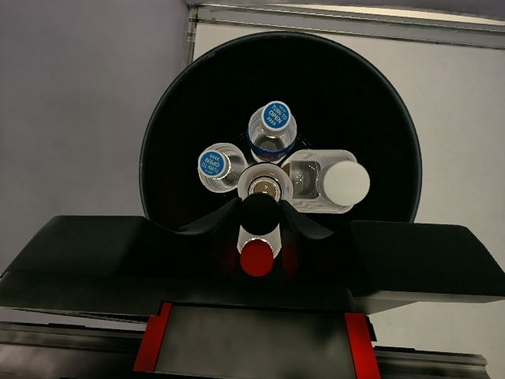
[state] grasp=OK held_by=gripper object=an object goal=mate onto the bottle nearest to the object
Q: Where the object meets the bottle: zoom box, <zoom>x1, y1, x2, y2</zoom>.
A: <zoom>220, 150, 320, 250</zoom>
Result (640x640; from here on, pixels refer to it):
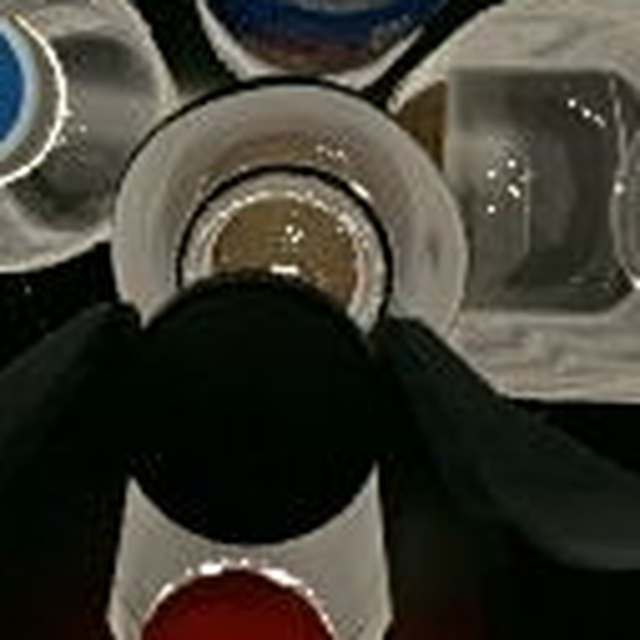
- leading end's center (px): x=252, y=395
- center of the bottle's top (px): x=282, y=279
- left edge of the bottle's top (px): x=188, y=279
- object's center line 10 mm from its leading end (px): x=249, y=414
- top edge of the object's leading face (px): x=252, y=267
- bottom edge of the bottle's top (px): x=282, y=373
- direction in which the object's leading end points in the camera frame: [0.07, -0.09, 0.99]
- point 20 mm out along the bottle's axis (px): x=280, y=294
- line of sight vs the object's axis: 12°
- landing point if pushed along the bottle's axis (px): x=257, y=370

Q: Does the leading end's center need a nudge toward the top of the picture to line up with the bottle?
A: yes

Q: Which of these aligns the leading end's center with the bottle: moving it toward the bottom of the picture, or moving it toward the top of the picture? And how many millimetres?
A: 12.1 mm up

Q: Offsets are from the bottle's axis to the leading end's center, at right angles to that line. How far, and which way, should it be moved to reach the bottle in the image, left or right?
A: 3.3 mm right

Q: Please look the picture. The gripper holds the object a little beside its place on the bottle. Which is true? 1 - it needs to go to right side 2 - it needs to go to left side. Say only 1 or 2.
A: 1

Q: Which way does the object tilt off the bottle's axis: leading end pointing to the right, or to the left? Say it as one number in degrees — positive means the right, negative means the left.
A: 0
